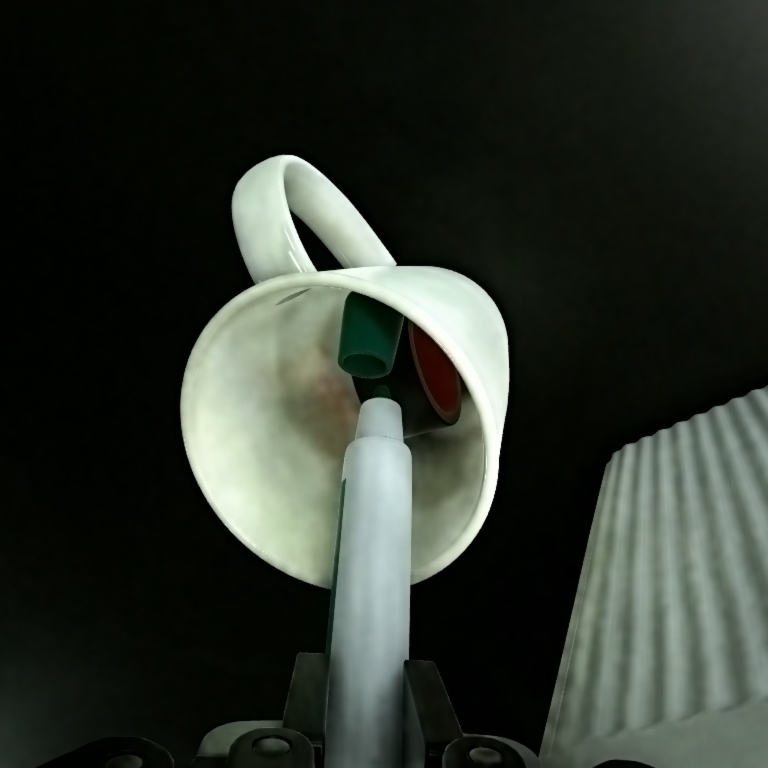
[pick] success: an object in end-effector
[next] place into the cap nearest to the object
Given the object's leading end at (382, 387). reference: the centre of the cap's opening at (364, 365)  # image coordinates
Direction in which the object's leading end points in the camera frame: [0.04, -0.80, 0.59]

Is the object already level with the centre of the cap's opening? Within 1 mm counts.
No
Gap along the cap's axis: 10 mm
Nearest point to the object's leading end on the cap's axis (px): (358, 394)
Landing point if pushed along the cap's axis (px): (387, 357)
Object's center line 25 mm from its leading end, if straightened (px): (366, 471)

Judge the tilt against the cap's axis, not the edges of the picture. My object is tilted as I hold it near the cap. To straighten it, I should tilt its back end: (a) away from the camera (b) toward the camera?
a

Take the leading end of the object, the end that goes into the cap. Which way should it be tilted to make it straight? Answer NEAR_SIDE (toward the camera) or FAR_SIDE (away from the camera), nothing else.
NEAR_SIDE

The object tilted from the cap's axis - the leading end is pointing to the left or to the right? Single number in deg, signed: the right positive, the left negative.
-6

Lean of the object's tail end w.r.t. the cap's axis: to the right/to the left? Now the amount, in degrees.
6° right

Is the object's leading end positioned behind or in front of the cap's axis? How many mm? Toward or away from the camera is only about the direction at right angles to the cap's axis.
7 mm in front

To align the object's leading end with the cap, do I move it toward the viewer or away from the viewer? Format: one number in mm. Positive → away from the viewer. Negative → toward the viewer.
7
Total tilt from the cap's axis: 11°
